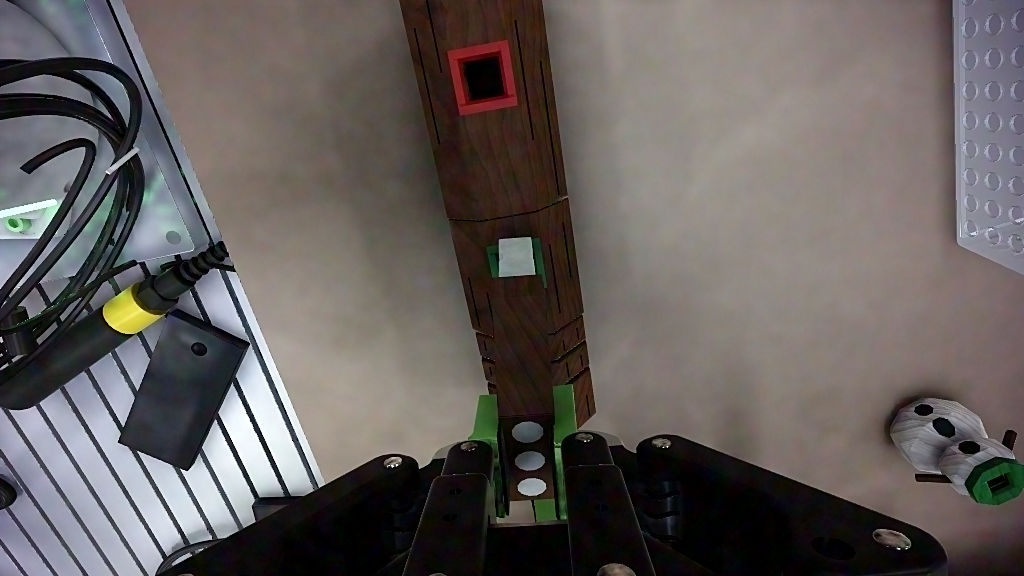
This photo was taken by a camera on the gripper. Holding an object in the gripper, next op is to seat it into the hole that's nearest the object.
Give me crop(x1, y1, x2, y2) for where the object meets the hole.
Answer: crop(450, 180, 600, 330)
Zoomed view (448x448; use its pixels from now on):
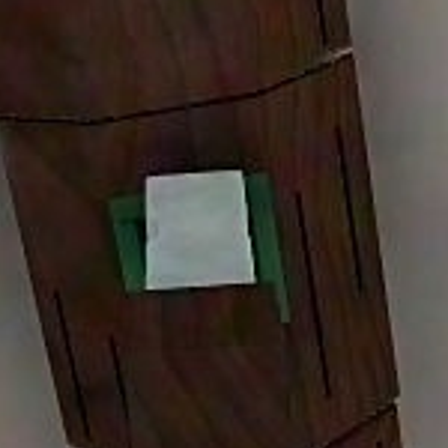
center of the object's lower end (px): (196, 202)
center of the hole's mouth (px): (200, 261)
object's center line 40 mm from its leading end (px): (207, 387)
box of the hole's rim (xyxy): [138, 201, 261, 319]
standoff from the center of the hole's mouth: 3.8 mm
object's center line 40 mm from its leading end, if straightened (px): (204, 310)
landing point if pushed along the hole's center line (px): (195, 194)
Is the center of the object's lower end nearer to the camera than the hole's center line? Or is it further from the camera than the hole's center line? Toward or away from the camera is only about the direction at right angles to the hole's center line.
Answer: nearer
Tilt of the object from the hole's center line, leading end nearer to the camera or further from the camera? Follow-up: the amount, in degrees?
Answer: nearer, 13°
